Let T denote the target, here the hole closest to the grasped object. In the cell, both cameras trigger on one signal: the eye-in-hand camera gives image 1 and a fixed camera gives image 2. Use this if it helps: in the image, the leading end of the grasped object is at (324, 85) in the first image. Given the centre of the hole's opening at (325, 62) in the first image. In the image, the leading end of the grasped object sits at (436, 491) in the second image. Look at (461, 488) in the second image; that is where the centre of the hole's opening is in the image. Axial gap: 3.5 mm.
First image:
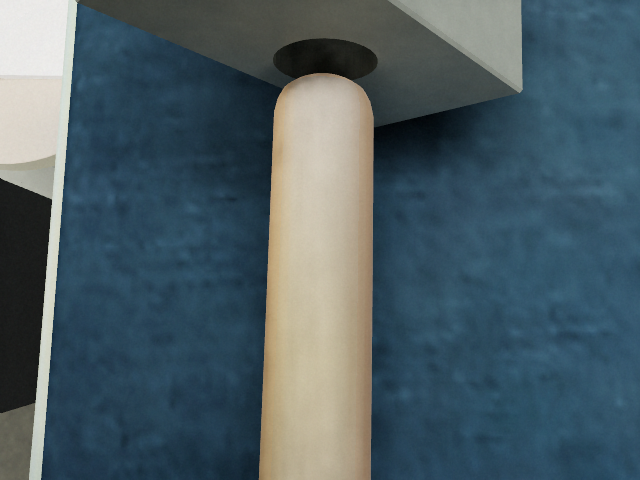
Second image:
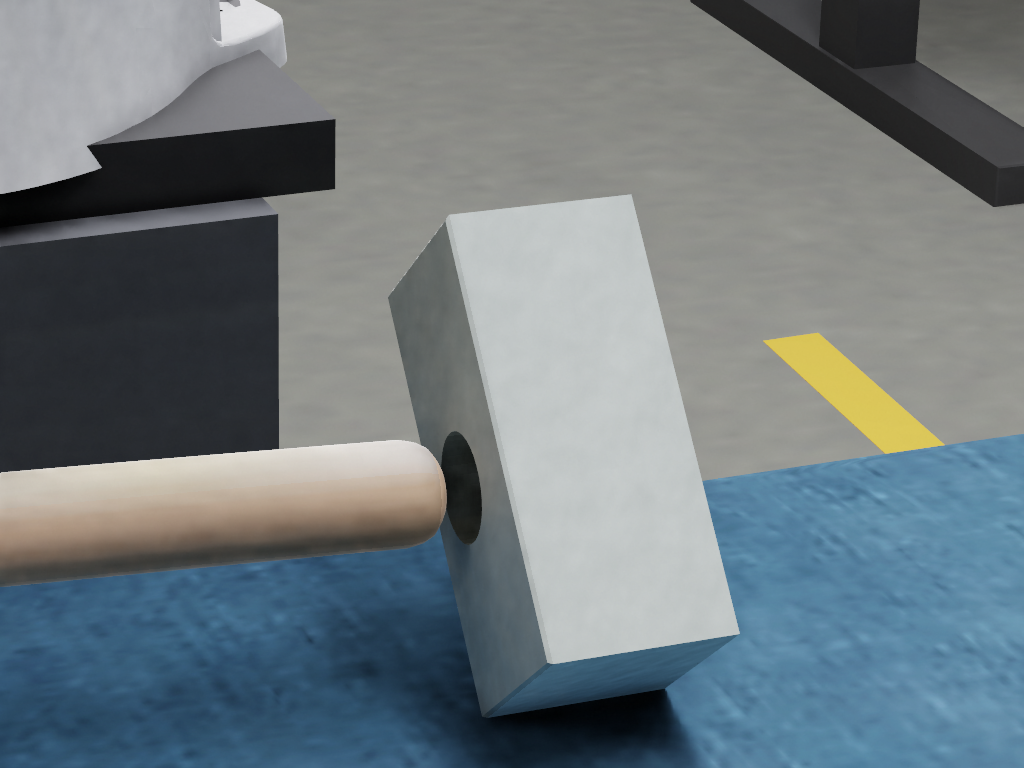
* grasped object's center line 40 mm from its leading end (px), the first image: (312, 356)
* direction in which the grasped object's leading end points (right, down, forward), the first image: [0.04, -0.99, 0.17]
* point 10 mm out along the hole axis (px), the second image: (392, 497)
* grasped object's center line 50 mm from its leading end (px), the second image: (76, 524)
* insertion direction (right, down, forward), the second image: [0.93, -0.12, 0.34]
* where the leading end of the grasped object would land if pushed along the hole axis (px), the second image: (461, 487)
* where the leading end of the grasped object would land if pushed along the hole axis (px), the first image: (325, 62)
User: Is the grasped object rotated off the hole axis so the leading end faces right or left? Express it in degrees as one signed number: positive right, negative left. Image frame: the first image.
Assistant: +1
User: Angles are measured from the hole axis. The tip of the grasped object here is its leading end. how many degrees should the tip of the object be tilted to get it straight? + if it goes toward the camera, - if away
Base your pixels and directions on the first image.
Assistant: +3°
